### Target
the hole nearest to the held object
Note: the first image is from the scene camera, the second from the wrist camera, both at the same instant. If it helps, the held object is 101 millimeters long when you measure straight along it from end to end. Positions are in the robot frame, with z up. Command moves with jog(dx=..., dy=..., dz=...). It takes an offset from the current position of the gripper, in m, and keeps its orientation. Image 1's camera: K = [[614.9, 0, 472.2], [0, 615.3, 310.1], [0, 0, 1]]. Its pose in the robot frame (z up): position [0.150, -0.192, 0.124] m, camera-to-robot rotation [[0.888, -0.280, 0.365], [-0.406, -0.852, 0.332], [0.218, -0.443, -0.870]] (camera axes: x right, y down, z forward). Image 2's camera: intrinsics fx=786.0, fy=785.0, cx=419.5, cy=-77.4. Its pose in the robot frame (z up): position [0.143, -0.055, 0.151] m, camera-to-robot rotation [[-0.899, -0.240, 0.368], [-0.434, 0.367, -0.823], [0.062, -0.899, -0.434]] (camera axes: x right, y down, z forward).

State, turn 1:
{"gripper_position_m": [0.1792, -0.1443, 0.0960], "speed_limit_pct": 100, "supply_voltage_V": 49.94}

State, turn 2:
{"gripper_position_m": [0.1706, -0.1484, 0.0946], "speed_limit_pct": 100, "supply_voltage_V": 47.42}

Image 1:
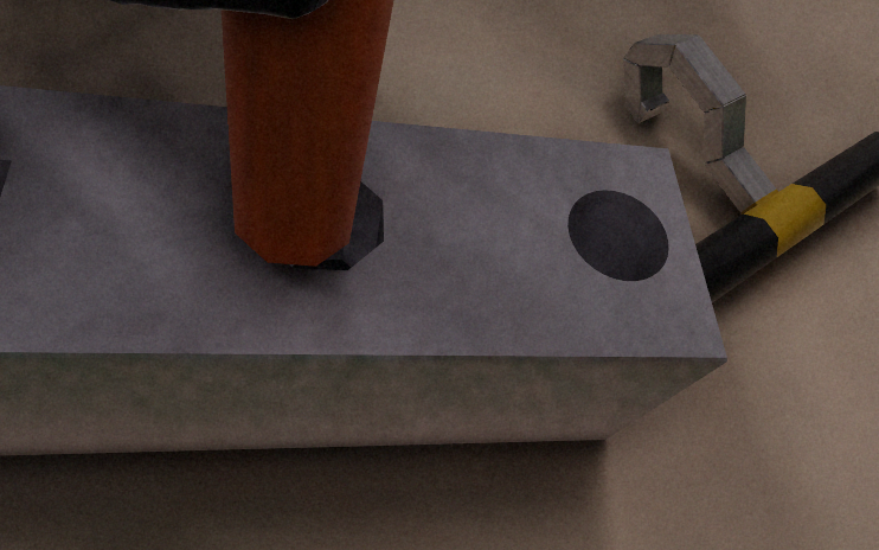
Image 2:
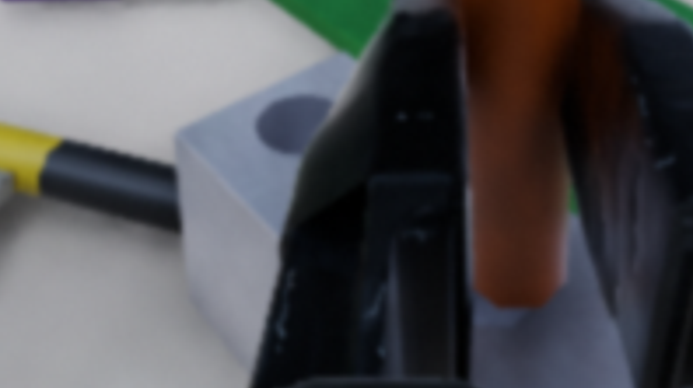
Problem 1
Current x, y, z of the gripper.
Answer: [0.1706, -0.1484, 0.0946]
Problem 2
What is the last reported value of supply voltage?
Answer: 47.42 V
